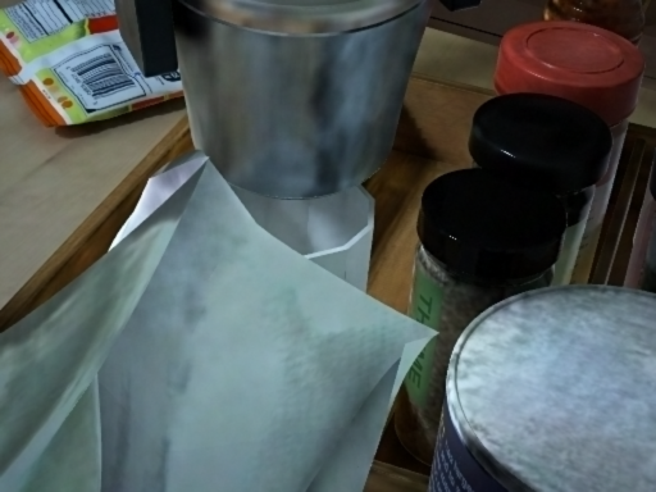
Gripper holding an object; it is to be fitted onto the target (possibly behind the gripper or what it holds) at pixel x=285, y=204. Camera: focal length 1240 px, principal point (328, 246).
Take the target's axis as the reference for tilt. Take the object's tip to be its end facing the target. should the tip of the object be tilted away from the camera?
no
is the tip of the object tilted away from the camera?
yes
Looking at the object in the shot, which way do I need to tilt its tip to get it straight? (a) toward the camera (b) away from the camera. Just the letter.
a
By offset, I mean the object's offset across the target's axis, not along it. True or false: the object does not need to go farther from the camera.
True
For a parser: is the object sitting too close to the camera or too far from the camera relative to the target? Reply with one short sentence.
It is too far from the camera.
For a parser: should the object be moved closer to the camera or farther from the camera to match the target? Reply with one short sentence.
It should be moved closer to the camera.
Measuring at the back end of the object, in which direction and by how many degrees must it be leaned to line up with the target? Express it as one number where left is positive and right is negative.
-2°
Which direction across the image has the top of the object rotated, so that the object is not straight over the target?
Left
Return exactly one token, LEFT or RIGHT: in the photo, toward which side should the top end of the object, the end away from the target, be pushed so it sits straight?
RIGHT
